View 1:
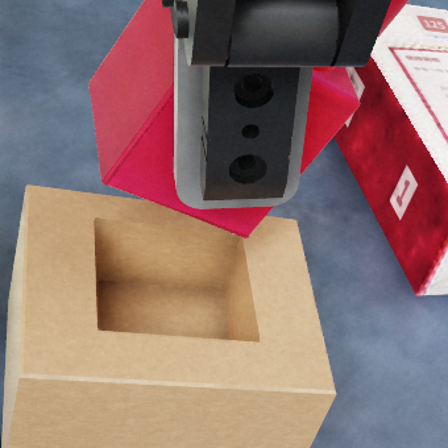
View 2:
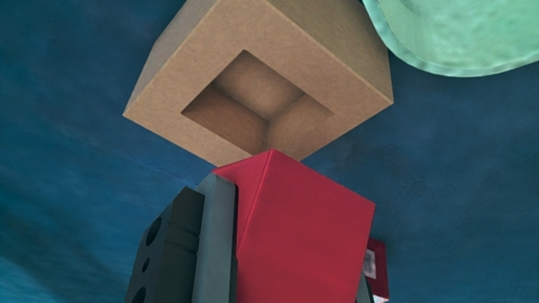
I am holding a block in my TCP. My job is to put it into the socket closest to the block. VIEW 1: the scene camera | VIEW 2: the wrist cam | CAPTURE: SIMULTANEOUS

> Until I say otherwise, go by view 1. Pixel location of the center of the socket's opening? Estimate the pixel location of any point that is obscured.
(175, 278)
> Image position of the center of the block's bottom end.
(167, 160)
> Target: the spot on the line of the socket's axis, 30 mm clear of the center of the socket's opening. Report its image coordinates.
(208, 169)
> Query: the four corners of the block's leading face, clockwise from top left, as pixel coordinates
(87, 81), (222, 140), (247, 240), (101, 185)
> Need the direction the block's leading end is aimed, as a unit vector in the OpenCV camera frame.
[-0.64, 0.63, 0.44]
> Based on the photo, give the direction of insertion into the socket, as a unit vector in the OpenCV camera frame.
[-0.37, 0.68, 0.63]
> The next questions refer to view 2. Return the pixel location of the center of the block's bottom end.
(289, 185)
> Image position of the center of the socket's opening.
(255, 113)
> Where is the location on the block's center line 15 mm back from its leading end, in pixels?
(272, 241)
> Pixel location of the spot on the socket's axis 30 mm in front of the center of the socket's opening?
(240, 201)
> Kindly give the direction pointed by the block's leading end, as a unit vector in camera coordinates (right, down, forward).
[0.29, -0.88, 0.37]
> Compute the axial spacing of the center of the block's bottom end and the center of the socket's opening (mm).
23 mm
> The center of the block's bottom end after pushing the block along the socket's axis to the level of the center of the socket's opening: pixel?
(294, 121)
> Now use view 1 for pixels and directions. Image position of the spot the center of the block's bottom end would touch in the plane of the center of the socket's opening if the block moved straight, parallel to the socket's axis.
(146, 242)
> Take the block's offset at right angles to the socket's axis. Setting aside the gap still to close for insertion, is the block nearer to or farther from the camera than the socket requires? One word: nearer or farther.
farther
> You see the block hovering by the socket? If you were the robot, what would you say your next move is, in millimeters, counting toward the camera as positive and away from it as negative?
+9 mm
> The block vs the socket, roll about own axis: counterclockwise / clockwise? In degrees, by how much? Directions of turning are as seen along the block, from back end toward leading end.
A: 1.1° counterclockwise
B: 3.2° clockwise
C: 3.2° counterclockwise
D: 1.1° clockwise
C
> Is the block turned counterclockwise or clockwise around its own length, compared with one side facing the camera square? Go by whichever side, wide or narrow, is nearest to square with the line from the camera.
Counterclockwise
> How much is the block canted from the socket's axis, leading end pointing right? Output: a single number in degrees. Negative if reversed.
-18.3
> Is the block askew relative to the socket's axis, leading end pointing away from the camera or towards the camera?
Towards
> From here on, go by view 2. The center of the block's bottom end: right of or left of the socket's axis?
Right
